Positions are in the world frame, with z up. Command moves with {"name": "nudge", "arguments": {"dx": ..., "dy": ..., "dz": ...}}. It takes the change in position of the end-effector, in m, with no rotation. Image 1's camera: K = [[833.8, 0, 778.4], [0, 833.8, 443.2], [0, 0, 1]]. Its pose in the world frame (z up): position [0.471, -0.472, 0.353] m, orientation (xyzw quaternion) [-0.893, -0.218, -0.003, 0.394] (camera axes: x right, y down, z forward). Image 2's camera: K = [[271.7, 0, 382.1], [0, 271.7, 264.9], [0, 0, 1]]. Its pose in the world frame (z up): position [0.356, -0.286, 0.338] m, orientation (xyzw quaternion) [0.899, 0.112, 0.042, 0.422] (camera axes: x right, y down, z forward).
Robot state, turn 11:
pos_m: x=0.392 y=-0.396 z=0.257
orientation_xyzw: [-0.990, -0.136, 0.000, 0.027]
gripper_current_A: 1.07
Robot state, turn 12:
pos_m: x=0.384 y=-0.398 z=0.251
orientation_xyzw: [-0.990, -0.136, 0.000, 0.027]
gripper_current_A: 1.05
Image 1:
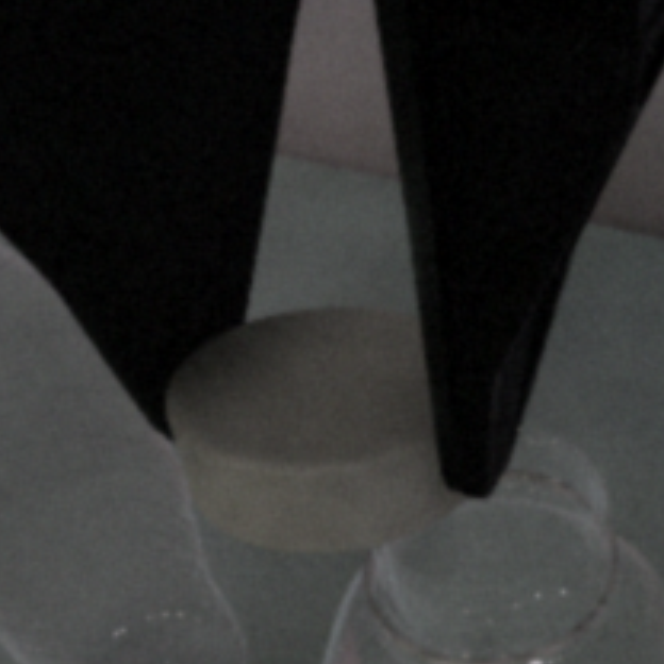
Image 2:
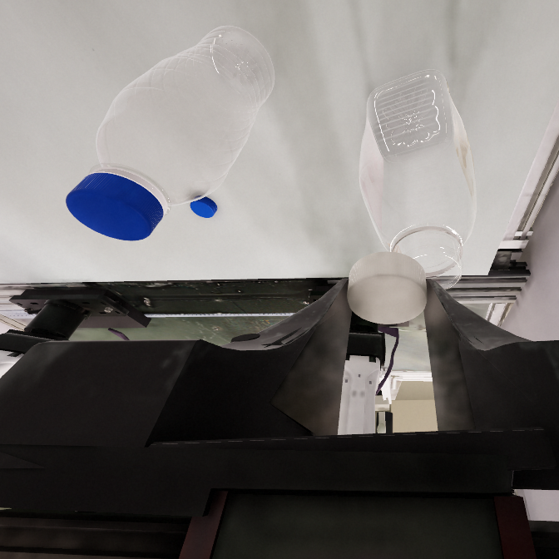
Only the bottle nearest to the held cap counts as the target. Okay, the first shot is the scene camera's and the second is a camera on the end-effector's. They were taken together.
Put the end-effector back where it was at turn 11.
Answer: {"name": "nudge", "arguments": {"dx": 0.008, "dy": 0.002, "dz": 0.006}}
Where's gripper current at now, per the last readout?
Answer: 1.05 A
